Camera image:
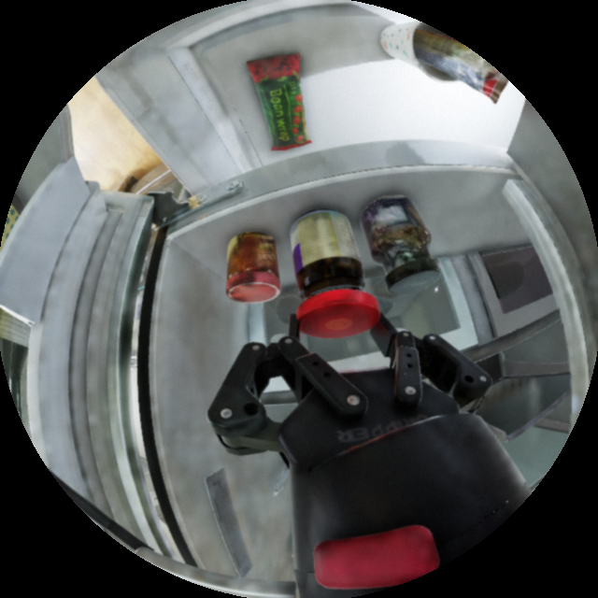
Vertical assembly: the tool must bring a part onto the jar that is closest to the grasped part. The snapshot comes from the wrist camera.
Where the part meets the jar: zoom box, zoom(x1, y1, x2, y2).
zoom(280, 180, 420, 320)
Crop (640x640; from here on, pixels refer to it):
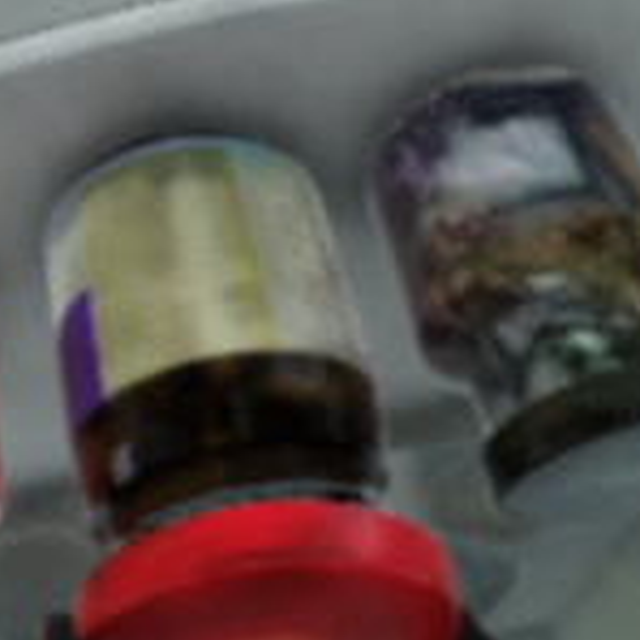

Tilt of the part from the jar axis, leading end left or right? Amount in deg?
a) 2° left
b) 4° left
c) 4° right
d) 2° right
c

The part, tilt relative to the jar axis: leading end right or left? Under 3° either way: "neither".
right

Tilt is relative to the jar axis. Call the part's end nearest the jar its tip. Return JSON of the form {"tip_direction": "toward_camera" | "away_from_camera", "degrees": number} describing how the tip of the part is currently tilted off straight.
{"tip_direction": "away_from_camera", "degrees": 11}

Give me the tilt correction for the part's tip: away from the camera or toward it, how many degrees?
Toward the camera, 11°
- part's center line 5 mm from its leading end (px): (266, 630)
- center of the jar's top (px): (247, 540)
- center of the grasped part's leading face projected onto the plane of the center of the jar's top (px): (239, 480)

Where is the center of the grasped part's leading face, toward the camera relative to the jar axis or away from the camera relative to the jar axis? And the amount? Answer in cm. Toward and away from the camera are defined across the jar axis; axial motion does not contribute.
Can't tell exactly from this view: somewhere between 3.80 cm toward and 2.70 cm toward. A closer look or another angle would help.
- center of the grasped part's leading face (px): (263, 603)
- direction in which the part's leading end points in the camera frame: [-0.01, -0.86, 0.51]
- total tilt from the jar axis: 11°
